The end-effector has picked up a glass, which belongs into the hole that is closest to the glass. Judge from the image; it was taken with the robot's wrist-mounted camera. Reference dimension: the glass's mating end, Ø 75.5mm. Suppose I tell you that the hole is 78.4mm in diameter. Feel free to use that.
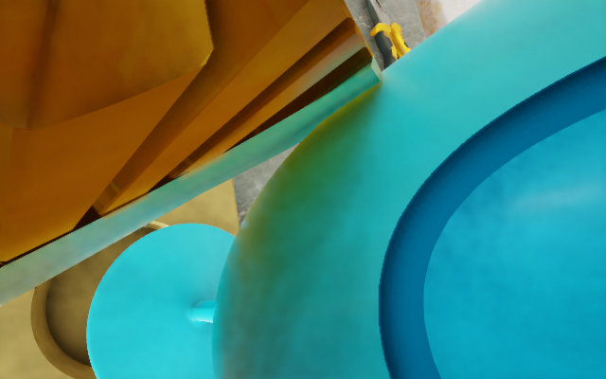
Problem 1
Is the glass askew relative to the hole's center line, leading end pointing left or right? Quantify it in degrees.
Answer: Left, 11°
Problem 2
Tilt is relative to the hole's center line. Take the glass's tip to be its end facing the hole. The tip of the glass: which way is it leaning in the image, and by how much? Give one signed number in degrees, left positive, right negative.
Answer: 11°
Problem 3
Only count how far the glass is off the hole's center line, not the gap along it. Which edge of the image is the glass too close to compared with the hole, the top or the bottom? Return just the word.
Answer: bottom
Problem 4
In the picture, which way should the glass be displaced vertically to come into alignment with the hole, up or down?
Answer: Up
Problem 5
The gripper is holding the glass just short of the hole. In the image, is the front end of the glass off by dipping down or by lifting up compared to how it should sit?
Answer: down
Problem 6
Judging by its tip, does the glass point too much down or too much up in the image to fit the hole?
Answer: down
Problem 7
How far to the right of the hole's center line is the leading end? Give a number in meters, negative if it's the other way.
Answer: +0.0240
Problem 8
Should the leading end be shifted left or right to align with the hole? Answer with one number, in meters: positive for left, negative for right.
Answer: +0.0240
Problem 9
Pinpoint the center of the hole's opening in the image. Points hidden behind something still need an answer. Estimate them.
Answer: [131, 295]
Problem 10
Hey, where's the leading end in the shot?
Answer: [193, 310]
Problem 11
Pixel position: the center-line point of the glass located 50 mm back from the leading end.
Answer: [253, 313]
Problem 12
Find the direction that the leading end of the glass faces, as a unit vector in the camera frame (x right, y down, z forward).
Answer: [-0.63, 0.27, 0.73]
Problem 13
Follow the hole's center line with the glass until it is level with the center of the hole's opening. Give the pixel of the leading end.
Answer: [180, 304]
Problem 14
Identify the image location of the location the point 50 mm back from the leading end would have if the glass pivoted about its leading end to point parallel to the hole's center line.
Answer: [222, 325]
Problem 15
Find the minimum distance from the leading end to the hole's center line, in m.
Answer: 0.0246 m
